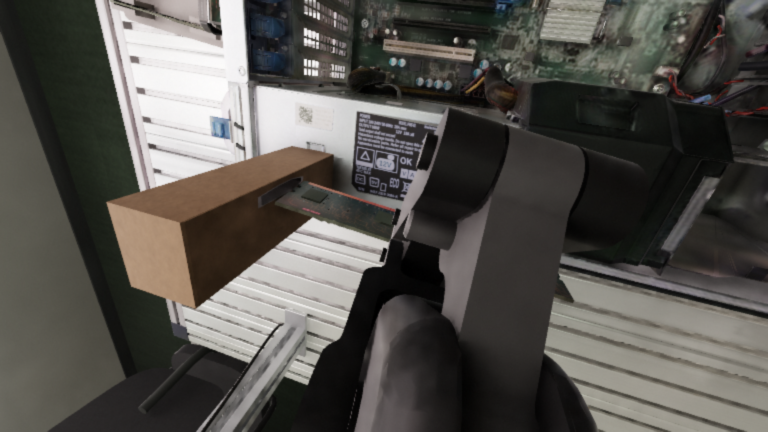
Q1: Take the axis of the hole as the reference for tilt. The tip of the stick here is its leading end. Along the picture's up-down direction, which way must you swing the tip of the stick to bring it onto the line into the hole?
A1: Downward
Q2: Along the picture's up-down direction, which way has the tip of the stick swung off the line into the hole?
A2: Upward
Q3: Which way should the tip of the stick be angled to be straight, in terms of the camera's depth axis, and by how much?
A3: Away from the camera, 9°
